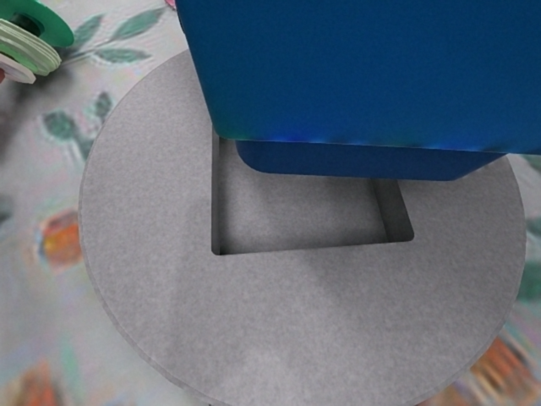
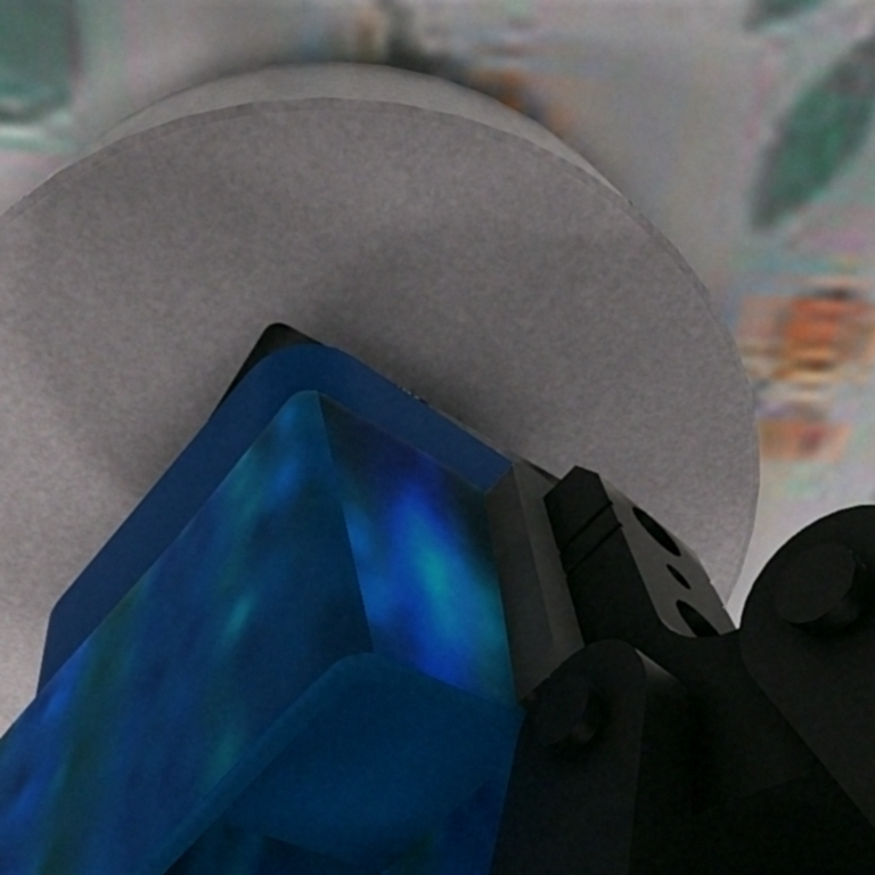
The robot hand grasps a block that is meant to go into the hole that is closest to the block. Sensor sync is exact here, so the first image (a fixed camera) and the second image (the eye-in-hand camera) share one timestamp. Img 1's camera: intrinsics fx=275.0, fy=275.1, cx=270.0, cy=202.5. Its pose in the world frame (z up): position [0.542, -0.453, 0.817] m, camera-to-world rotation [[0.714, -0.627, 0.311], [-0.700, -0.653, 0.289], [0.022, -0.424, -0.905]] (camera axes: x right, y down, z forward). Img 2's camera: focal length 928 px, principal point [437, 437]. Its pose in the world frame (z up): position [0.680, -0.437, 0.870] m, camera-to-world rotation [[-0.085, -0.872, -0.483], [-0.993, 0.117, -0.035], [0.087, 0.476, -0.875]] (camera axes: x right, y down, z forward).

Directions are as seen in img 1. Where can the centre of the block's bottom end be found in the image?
[351, 74]
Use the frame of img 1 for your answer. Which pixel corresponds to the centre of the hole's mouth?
[302, 160]
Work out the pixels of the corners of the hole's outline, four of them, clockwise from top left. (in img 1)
[211, 97], [368, 90], [416, 240], [211, 256]
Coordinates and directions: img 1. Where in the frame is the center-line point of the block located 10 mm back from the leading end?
[365, 43]
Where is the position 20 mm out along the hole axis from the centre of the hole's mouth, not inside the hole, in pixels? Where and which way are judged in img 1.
[311, 119]
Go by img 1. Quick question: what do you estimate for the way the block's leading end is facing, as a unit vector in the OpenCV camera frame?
[-0.03, 0.27, 0.96]
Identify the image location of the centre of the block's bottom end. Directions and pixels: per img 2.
[334, 583]
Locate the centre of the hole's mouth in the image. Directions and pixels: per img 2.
[342, 546]
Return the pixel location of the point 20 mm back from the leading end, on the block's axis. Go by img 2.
[355, 695]
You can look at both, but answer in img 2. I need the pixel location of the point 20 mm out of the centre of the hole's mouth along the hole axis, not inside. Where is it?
[342, 622]
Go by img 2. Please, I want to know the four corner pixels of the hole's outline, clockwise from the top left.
[274, 313], [591, 497], [395, 726], [95, 596]
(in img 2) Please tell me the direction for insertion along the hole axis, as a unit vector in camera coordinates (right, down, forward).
[-0.09, -0.48, 0.87]
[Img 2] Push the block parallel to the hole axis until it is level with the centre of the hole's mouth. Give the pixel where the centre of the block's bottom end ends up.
[336, 480]
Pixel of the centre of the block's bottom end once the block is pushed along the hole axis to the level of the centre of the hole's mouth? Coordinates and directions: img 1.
[329, 140]
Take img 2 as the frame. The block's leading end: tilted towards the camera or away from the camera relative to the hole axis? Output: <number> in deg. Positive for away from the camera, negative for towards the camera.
-5
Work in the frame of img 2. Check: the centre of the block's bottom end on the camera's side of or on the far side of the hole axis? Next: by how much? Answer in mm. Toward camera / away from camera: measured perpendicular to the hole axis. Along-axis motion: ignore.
13.3 mm to the camera's side
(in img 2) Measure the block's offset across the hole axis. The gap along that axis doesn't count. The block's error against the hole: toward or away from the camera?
Toward
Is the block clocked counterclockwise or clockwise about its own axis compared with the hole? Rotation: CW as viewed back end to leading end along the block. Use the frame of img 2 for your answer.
clockwise
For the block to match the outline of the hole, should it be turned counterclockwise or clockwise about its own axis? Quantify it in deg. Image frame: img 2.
7 degrees counterclockwise
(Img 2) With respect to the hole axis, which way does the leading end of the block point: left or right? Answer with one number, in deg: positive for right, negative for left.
-8
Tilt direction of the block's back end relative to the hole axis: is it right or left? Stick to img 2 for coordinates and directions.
right
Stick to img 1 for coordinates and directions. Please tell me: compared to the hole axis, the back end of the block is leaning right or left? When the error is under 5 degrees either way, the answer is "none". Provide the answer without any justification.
none
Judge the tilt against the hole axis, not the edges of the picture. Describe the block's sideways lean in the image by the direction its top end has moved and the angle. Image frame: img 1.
Right, 3°
